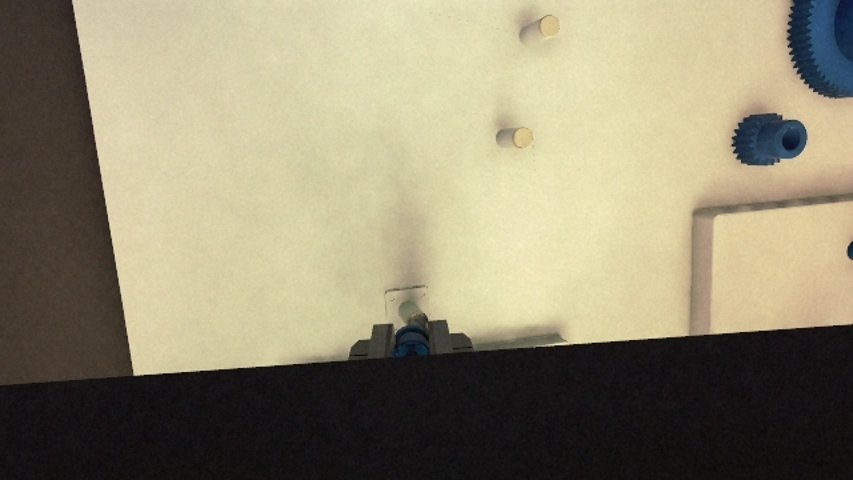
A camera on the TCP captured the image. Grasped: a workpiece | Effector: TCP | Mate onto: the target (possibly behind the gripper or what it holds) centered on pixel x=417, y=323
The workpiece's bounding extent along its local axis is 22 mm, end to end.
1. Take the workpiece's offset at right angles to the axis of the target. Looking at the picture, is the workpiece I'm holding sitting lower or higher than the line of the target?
lower
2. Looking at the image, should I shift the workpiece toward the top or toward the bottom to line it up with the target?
Shift it toward the top of the image.
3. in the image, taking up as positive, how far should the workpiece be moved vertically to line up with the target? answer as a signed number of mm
+6.0 mm
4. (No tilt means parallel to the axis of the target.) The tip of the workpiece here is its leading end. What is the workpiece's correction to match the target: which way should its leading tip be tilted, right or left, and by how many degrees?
Left, 13 degrees
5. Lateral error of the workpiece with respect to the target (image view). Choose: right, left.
Left
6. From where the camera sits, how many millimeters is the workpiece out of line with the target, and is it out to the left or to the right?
2.7 mm, to the left
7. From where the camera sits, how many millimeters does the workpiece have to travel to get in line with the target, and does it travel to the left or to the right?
2.7 mm, to the right
